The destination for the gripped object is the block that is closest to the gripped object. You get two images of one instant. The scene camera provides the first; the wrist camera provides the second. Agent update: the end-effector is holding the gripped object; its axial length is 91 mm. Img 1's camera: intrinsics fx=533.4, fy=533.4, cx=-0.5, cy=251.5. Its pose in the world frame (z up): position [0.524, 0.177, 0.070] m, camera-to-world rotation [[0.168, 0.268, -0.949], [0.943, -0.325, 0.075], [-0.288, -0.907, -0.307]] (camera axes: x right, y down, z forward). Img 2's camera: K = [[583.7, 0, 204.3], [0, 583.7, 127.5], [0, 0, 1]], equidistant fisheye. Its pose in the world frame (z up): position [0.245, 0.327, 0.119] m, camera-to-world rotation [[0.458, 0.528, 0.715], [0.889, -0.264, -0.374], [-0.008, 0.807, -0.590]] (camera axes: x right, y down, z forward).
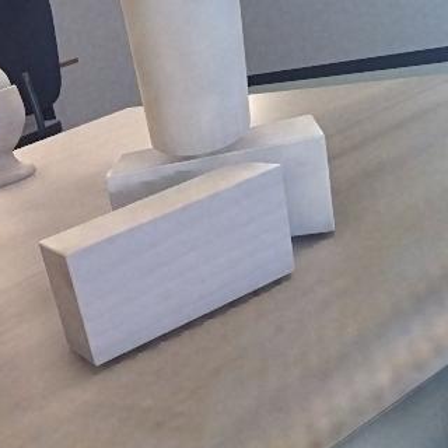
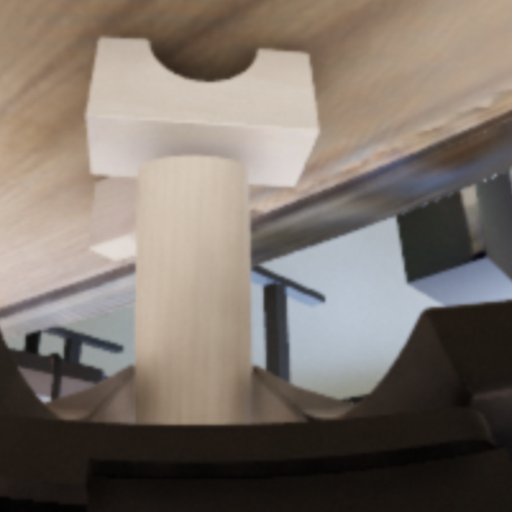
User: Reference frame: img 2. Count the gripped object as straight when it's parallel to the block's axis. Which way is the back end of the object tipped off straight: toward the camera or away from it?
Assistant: The back end is tipped away from the camera.
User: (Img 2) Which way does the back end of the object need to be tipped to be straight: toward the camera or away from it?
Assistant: The back end needs to be tipped toward the camera.
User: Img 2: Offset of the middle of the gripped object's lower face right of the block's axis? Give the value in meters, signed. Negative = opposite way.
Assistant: -0.0016
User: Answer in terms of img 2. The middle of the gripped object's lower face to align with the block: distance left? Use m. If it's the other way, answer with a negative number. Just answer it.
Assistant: -0.0016
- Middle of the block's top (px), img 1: (206, 145)
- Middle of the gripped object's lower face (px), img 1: (199, 130)
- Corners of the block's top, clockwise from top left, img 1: (120, 153), (312, 113), (325, 133), (103, 176)
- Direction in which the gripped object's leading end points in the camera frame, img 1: [0.35, 0.76, 0.55]
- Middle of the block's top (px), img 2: (199, 155)
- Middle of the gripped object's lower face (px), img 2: (193, 171)
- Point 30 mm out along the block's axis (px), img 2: (197, 255)
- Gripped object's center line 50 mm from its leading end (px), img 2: (192, 358)
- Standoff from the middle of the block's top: 0.0052 m
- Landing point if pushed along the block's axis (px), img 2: (193, 155)
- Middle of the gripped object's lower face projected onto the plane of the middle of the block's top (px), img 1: (201, 146)
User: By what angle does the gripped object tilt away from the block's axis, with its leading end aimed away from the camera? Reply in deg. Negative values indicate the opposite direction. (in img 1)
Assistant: 16.5
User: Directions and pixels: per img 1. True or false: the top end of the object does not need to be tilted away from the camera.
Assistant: False
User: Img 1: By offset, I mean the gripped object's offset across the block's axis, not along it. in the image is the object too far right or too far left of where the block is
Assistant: too far left
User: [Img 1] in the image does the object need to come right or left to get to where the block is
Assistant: right
